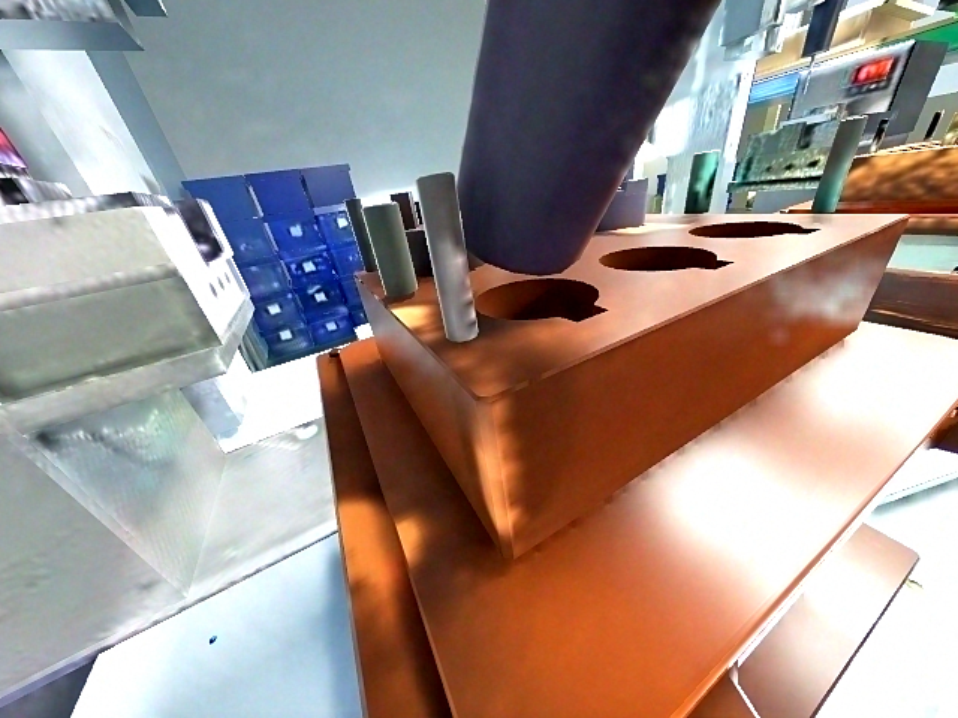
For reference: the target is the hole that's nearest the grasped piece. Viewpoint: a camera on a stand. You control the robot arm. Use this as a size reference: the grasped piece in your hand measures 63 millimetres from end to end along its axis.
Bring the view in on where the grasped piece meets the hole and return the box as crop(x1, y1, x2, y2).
crop(290, 0, 780, 490)
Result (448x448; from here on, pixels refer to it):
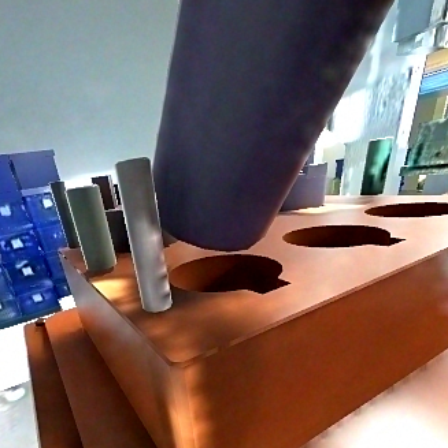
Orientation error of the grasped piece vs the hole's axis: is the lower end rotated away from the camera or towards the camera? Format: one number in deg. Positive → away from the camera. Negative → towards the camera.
20
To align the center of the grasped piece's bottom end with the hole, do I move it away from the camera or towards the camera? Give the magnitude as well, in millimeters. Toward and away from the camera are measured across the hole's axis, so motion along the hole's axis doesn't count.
3.0 mm towards
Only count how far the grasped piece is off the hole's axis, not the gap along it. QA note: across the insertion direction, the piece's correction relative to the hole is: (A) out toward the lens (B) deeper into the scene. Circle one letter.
A
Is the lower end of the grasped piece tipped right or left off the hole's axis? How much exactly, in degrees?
23° left
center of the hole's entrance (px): (228, 271)
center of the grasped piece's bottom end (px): (204, 217)
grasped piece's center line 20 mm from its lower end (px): (237, 122)
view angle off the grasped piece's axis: 63°
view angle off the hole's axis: 71°
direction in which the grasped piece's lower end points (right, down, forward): [-0.23, 0.62, 0.75]
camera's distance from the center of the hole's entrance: 7.6 cm
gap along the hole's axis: 13.2 mm
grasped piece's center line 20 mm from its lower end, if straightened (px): (196, 117)
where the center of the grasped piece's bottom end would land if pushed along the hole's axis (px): (209, 269)
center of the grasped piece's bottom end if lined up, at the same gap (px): (225, 216)
